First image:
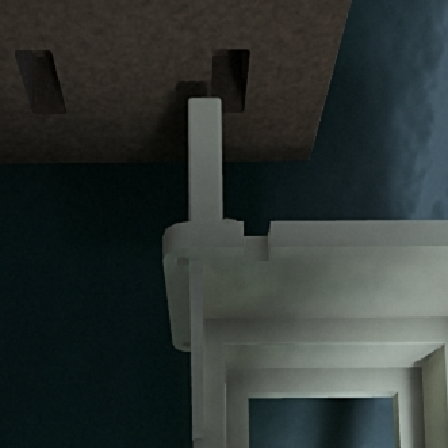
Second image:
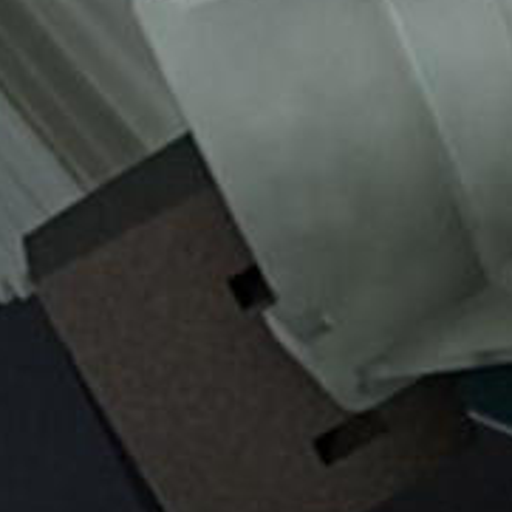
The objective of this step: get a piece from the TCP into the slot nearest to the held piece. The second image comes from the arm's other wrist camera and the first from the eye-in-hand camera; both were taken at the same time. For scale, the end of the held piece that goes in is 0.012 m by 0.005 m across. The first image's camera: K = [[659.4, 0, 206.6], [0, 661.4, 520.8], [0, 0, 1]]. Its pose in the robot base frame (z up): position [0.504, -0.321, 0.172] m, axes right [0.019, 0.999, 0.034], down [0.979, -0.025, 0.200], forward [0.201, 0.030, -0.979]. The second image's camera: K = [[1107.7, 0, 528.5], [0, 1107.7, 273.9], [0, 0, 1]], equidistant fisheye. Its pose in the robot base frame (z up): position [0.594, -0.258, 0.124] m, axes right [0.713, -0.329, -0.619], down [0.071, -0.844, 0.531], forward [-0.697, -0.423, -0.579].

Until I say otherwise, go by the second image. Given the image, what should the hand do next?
Move the piece 3.1 mm left and 3.1 mm up in the image. Then push it straight in.
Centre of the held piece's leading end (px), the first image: (204, 124)
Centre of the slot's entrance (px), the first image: (229, 82)
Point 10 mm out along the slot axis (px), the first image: (231, 141)
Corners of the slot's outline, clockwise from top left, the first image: (212, 49), (250, 49), (243, 112), (210, 113)
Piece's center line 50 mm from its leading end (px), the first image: (207, 432)
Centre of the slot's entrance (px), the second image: (271, 275)
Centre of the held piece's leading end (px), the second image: (304, 303)
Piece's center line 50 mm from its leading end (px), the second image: (459, 435)
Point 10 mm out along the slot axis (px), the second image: (290, 293)
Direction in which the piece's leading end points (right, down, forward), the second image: [-0.49, -0.25, 0.83]
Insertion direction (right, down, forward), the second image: [-0.47, -0.24, 0.85]
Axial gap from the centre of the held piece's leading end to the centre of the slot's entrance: 5.7 mm
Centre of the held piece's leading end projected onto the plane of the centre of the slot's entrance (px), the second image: (293, 293)
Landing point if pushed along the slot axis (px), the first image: (203, 91)
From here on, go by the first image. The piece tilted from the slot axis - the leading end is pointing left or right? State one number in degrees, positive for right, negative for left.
1
